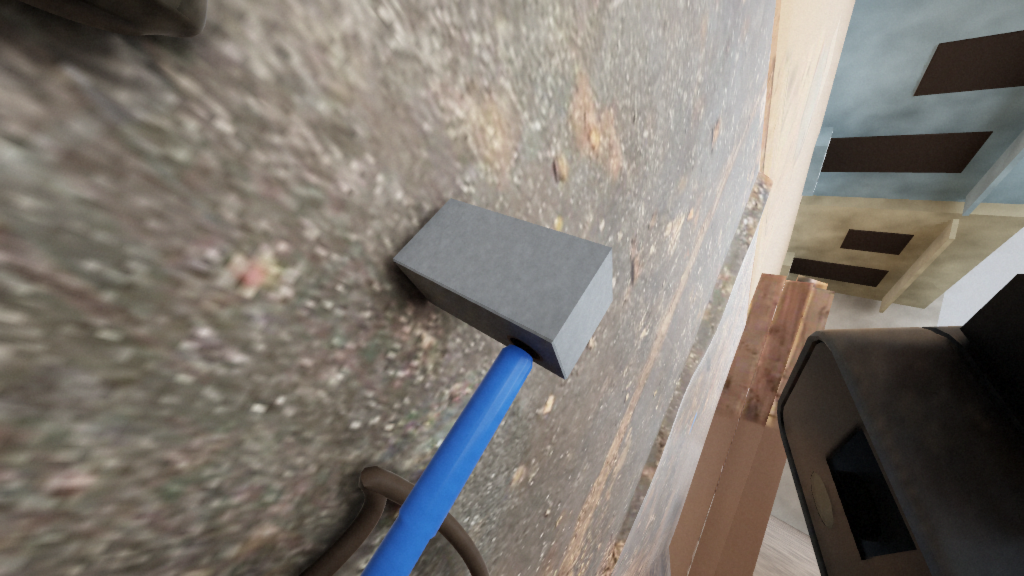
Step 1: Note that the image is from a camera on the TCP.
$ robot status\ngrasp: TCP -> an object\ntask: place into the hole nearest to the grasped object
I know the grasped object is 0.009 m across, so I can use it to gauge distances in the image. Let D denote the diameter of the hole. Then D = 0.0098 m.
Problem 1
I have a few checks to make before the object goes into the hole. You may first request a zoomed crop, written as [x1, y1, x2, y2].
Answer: [440, 320, 620, 500]
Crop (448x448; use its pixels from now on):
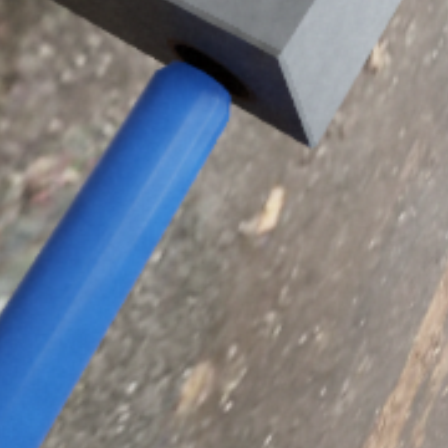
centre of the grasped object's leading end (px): (201, 80)
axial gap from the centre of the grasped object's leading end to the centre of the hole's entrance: 2.4 mm
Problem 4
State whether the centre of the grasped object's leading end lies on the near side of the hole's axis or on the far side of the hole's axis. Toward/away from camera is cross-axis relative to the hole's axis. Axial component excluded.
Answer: near side
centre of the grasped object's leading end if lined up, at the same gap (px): (199, 88)
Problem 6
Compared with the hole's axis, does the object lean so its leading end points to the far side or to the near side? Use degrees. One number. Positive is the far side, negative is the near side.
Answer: 2
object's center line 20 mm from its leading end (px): (93, 257)
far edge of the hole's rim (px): (206, 79)
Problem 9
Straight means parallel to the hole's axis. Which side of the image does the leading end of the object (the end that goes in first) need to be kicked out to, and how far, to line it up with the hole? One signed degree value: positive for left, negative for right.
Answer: -2°
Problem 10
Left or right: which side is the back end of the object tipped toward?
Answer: Right
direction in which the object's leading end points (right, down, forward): [0.52, -0.76, 0.38]
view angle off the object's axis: 76°
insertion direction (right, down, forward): [0.56, -0.75, 0.35]
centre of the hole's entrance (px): (211, 71)
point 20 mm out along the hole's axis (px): (104, 232)
